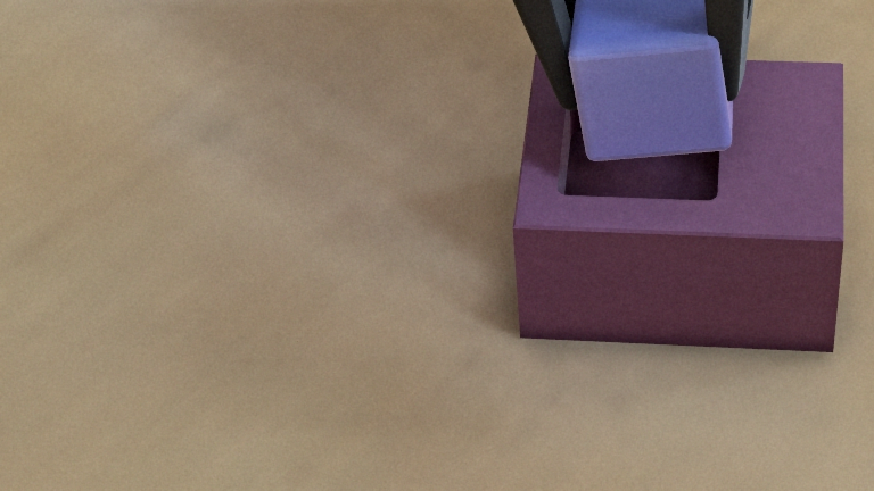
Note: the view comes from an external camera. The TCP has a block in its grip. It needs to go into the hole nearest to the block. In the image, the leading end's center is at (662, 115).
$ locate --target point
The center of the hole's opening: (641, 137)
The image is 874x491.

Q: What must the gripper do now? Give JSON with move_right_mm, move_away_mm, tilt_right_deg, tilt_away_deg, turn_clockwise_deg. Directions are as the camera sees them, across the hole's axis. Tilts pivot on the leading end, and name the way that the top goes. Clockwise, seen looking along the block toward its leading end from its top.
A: {"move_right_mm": -4.2, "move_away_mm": 1.7, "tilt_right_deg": 8, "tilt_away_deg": -10, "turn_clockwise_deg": 1}
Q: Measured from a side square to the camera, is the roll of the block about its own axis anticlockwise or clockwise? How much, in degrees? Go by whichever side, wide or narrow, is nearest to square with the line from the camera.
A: clockwise, 7 degrees
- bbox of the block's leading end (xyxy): [587, 66, 734, 165]
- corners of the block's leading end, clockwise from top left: (596, 79), (734, 66), (732, 153), (587, 165)
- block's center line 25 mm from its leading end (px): (645, 9)
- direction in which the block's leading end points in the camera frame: [0.19, 0.78, 0.59]
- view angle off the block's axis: 56 degrees
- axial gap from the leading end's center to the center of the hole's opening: 8 mm
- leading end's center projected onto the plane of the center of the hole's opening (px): (662, 143)
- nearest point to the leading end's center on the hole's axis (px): (641, 109)
